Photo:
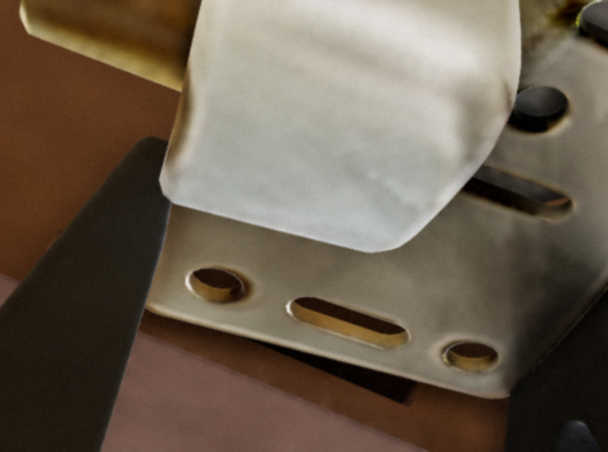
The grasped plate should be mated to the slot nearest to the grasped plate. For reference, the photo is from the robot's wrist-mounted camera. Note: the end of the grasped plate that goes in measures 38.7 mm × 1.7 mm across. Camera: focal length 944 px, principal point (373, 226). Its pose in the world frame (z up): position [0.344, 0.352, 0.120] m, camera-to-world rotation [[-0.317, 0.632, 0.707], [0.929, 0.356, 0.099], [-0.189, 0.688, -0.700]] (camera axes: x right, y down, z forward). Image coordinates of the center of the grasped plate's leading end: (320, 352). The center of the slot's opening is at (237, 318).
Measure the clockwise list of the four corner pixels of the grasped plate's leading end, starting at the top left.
(144, 296), (485, 391), (484, 405), (139, 310)

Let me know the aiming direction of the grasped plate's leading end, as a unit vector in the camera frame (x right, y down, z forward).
[-0.34, 0.59, 0.73]

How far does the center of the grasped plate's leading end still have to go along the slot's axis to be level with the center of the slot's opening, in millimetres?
3.9 mm

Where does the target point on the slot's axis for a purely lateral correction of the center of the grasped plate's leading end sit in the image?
(246, 297)

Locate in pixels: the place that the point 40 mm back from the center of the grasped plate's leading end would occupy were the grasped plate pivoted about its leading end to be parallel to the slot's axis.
(494, 52)

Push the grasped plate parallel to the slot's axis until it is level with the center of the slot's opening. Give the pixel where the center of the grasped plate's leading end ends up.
(308, 373)

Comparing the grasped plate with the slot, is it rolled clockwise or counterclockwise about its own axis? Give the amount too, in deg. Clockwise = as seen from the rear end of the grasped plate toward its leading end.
Counterclockwise, 8.8°

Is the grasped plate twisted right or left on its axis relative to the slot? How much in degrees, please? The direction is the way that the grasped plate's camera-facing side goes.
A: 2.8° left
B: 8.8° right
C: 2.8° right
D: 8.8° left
B

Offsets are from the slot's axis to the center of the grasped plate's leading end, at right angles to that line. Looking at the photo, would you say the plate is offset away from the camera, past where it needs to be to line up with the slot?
No

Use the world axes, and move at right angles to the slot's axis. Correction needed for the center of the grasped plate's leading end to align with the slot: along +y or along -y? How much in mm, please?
-y, 8.8 mm

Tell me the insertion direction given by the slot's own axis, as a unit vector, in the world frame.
[1.00, -0.03, 0.00]

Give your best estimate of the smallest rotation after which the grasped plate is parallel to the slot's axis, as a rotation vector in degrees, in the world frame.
[0, -2, 0]

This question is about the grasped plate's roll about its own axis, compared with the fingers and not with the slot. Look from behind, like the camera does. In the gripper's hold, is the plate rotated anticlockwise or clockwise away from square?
It's rotated clockwise by 3.4 degrees.

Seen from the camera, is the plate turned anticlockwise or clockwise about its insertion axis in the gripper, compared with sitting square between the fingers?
Clockwise

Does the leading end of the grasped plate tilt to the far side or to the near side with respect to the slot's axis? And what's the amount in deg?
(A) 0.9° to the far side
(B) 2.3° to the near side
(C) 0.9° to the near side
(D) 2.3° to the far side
D

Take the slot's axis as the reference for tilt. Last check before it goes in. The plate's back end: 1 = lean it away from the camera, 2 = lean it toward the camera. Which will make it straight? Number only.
1

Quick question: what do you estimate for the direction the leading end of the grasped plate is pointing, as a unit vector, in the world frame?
[1.00, -0.03, -0.04]
